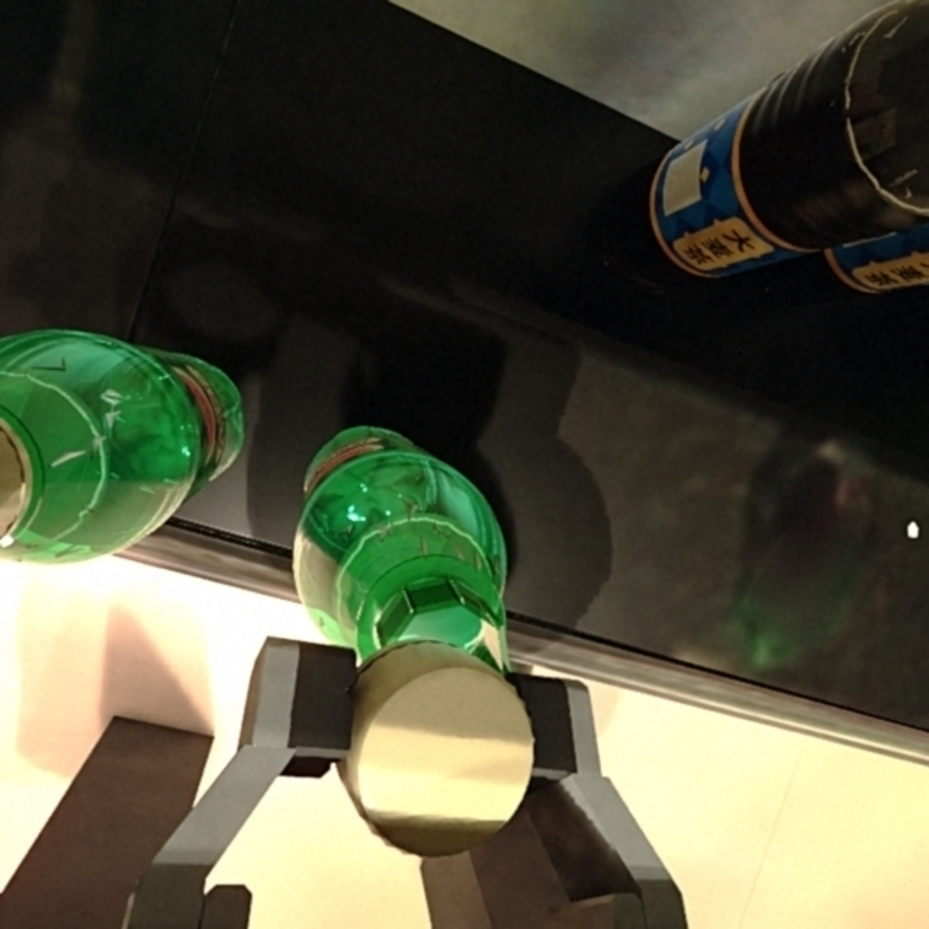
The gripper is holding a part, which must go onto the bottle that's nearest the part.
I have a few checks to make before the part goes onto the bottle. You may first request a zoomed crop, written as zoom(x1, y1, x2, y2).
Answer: zoom(230, 550, 580, 900)
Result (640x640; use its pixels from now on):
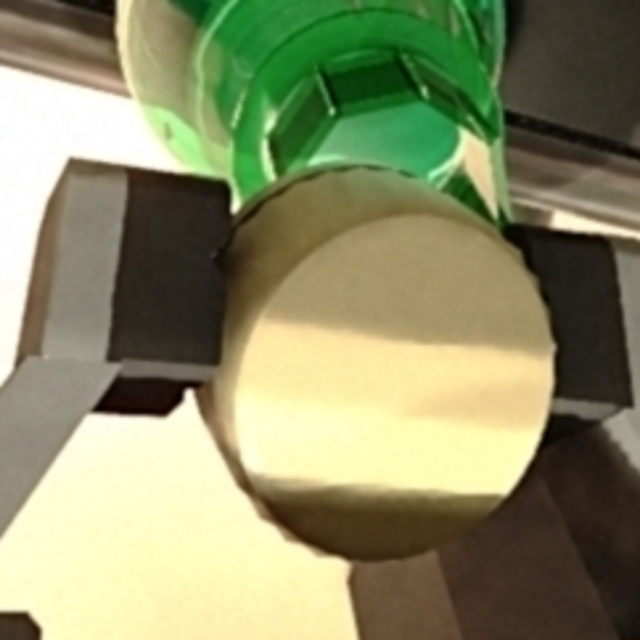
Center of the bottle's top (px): [395, 206]
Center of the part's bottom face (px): [339, 318]
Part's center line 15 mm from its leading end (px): [388, 371]
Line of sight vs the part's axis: 23.7 deg
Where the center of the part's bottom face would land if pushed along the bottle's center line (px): [330, 283]
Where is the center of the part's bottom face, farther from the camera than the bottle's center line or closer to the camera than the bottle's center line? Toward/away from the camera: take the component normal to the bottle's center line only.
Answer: Farther
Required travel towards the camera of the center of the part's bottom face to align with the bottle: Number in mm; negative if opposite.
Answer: +5.2
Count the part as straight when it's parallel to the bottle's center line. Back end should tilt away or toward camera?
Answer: away
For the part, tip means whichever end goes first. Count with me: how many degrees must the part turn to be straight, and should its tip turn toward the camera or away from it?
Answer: 6.2 degrees, toward the camera.
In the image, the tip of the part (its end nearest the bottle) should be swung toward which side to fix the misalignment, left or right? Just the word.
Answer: right
